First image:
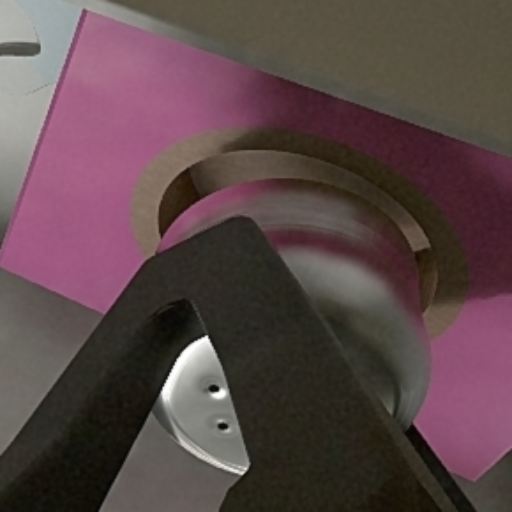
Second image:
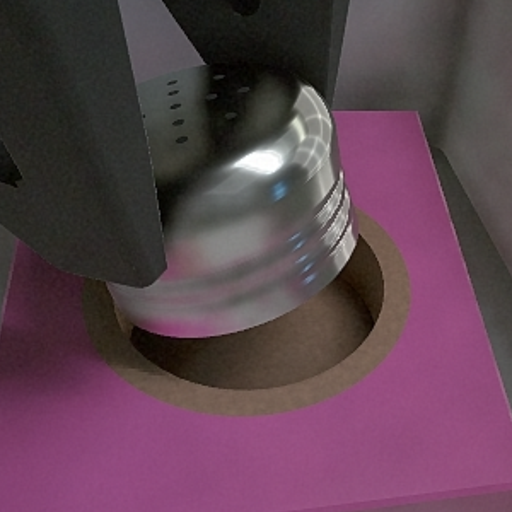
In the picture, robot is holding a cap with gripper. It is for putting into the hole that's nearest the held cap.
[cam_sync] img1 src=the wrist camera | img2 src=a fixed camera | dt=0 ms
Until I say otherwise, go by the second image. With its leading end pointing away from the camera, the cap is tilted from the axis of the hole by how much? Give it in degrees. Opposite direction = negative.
-10
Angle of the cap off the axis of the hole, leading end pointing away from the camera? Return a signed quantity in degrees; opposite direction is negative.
-10
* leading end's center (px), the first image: (283, 284)
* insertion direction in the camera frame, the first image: [0.32, -0.74, 0.59]
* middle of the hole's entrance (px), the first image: (293, 253)
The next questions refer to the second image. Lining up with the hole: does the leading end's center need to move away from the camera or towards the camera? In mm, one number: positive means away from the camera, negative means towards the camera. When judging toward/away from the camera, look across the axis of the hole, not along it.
0.2
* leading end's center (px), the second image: (237, 250)
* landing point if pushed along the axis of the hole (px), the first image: (297, 245)
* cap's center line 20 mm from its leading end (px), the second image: (180, 116)
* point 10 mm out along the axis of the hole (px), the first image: (273, 312)
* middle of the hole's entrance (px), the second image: (253, 281)
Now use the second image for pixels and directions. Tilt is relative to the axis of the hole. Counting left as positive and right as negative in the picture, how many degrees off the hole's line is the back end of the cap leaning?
15°
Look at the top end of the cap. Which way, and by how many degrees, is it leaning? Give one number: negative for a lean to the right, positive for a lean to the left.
+15°
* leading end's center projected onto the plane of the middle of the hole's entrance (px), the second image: (240, 283)
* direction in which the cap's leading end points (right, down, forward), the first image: [0.08, -0.64, 0.77]
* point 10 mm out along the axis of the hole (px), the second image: (250, 230)
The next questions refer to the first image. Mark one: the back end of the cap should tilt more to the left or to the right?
left
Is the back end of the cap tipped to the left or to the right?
right
